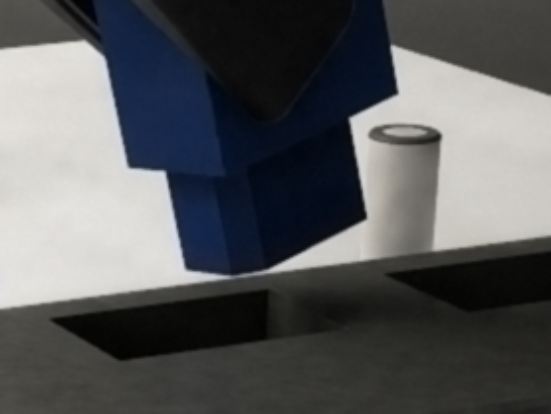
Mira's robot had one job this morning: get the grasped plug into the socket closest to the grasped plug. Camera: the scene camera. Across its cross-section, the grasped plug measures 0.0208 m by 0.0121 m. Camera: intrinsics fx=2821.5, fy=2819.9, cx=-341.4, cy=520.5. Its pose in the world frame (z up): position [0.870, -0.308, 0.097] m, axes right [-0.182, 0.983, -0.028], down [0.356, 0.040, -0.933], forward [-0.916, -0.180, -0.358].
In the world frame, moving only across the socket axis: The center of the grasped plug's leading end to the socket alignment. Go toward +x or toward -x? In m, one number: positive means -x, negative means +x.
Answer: -0.0069

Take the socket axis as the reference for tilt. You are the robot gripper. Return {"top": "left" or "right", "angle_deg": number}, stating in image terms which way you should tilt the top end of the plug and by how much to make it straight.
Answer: {"top": "right", "angle_deg": 13}

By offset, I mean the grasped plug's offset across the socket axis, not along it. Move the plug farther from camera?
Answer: No

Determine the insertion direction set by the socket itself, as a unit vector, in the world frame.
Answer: [0.00, 0.00, -1.00]

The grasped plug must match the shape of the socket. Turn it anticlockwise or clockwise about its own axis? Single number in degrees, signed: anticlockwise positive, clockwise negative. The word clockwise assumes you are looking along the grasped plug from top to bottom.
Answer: -14

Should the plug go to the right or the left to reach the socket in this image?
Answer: The left

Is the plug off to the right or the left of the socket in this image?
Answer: The right

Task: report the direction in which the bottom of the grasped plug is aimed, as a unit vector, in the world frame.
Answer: [-0.04, 0.22, -0.97]

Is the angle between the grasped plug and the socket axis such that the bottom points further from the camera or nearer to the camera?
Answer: further

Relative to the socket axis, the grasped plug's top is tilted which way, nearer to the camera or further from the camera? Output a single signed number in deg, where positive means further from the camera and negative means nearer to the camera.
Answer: -3

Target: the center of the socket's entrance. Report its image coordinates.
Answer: [197, 323]

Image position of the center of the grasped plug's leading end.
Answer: [284, 240]

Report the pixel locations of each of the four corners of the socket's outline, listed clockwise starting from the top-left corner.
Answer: [47, 318], [268, 288], [349, 328], [119, 361]

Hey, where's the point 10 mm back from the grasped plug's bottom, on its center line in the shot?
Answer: [263, 131]

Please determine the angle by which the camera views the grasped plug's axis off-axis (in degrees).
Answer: 72 degrees

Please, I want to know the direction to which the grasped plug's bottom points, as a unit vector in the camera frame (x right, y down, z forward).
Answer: [0.26, 0.90, 0.35]

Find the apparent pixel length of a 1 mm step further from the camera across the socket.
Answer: 3.4

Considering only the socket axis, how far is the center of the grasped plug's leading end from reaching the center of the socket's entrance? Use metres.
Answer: 0.0057 m

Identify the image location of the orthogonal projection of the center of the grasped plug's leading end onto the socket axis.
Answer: [199, 260]

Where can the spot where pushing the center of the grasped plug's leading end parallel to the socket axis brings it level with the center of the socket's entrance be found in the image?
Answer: [280, 302]

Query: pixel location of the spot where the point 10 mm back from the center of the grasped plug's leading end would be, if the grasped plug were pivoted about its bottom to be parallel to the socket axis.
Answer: [290, 127]
